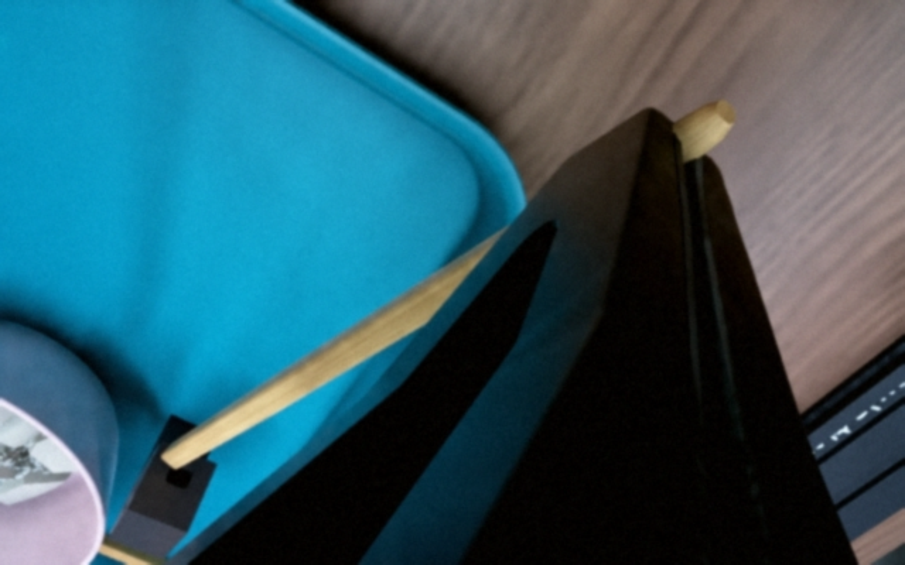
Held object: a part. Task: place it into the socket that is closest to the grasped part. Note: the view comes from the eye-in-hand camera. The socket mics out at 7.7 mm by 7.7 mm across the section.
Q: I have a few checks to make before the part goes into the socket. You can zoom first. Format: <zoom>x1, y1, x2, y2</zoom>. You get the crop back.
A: <zoom>90, 390, 240, 540</zoom>
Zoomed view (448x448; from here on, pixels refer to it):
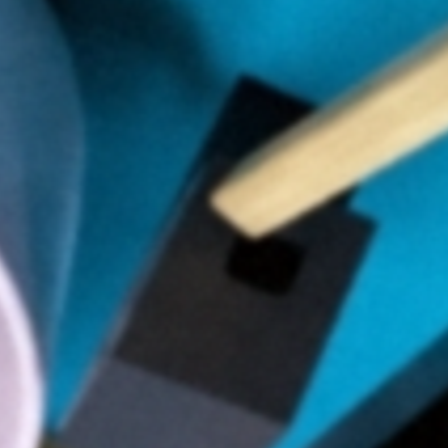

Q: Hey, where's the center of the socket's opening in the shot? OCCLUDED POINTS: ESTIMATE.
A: (267, 256)

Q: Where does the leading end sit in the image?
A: (251, 197)

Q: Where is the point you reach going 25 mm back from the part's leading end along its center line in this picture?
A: (301, 166)

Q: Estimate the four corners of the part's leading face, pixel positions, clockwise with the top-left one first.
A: (248, 153), (296, 192), (254, 241), (205, 202)

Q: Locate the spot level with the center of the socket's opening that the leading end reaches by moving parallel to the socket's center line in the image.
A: (241, 211)

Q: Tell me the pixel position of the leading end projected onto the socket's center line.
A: (278, 242)

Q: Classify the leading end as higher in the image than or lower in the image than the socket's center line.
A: higher

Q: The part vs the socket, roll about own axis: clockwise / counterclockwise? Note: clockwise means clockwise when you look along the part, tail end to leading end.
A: clockwise

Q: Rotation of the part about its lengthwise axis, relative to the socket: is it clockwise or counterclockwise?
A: clockwise

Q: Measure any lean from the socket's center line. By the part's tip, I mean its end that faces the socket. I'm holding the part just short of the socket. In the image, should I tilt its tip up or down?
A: Down
